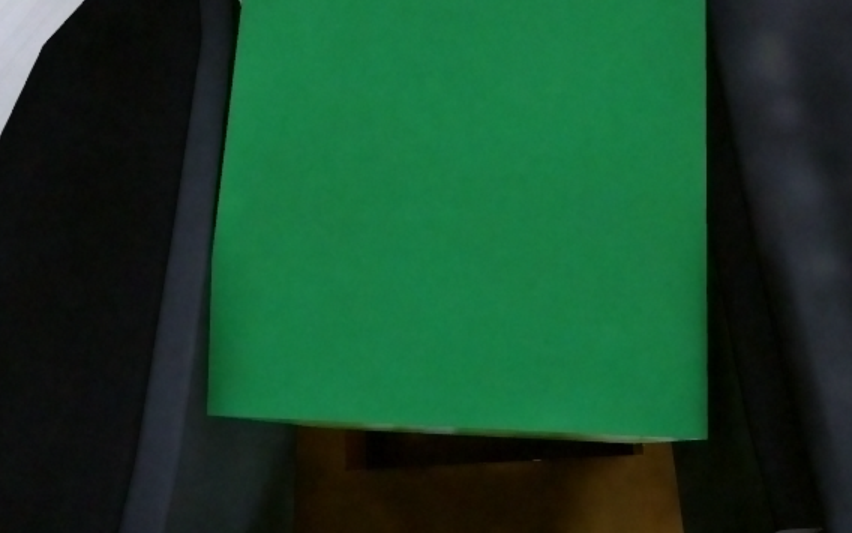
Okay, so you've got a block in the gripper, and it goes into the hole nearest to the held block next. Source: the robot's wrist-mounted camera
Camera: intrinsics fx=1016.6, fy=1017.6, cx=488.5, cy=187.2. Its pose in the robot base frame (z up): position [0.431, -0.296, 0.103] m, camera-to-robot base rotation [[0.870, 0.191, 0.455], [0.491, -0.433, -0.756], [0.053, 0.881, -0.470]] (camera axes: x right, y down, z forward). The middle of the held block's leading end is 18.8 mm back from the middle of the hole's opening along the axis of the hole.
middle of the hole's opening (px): (483, 258)
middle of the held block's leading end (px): (491, 218)
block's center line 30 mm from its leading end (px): (473, 110)
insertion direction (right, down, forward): [0.05, 0.25, 0.97]
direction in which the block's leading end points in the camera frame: [0.04, 0.25, 0.97]
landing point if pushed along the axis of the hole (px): (500, 258)
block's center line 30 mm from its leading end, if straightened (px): (465, 108)
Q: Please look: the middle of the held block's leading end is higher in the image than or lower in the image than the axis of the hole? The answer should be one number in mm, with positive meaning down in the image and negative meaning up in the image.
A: 0.0
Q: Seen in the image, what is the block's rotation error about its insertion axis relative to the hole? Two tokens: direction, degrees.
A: clockwise 5.8
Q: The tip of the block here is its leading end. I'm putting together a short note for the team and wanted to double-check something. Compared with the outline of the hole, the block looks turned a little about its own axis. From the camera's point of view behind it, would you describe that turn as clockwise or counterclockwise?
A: Clockwise
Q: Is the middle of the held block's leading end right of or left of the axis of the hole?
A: right
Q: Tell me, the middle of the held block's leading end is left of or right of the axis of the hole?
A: right
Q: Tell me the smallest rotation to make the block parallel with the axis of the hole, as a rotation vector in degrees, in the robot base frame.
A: [0, 0, 1]
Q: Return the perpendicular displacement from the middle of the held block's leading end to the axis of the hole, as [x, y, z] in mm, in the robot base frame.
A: [-1.5, -1.0, -0.1]
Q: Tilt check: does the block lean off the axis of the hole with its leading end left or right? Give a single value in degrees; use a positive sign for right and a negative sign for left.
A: -0.9
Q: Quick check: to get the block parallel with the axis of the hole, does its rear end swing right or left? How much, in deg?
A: left, 0.9°
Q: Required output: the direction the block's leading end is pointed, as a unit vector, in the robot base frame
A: [0.52, -0.82, -0.23]
